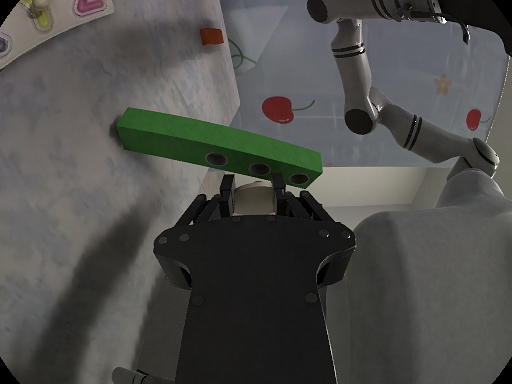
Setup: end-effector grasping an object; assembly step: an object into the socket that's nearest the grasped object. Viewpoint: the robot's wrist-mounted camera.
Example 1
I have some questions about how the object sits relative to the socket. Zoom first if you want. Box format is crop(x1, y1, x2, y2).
crop(210, 140, 310, 240)
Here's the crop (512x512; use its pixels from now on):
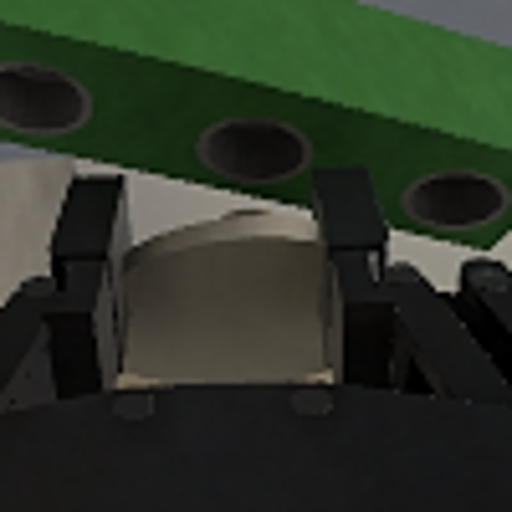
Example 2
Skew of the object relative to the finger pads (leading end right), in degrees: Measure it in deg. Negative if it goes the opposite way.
-0.4
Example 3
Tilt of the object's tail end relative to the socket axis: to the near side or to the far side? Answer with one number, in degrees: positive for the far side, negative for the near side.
0.1
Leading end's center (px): (248, 220)
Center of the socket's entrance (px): (254, 151)
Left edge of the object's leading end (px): (211, 220)
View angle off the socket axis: 55.4°
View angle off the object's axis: 59.3°
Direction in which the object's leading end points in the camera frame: [-0.03, -0.88, 0.47]
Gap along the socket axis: 12.1 mm
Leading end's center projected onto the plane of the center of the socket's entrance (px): (253, 151)
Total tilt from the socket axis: 6.0°
